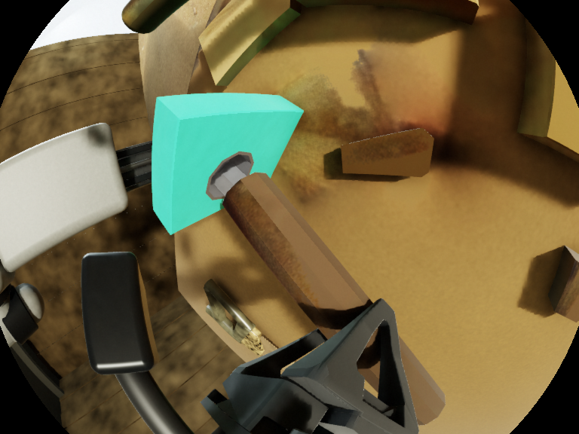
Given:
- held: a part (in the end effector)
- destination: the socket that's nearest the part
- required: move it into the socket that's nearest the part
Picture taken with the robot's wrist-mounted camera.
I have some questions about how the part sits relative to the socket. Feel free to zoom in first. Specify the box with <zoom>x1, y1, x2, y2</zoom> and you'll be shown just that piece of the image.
<zoom>150, 100, 430, 380</zoom>
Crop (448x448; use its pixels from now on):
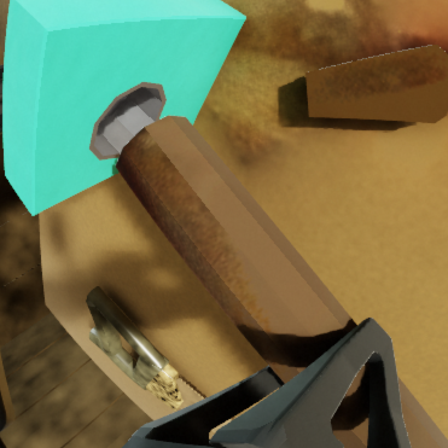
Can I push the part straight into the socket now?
Not yet. Tilt the part's rear end 8° up in the image, pivoting on its leading end. Move the part 1.7 mm closer to the camera. Then push it straight in.
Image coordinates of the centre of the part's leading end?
[152, 145]
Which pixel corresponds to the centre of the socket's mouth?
[129, 122]
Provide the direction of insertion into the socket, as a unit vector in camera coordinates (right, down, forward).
[-0.72, -0.67, 0.20]
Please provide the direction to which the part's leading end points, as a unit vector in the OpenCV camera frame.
[-0.62, -0.76, 0.21]
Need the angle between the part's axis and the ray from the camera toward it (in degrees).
65
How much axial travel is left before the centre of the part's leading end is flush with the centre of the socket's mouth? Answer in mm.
14.3 mm
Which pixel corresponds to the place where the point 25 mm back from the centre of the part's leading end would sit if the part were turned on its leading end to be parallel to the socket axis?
[194, 185]
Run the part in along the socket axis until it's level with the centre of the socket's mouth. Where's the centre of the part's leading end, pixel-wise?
[130, 124]
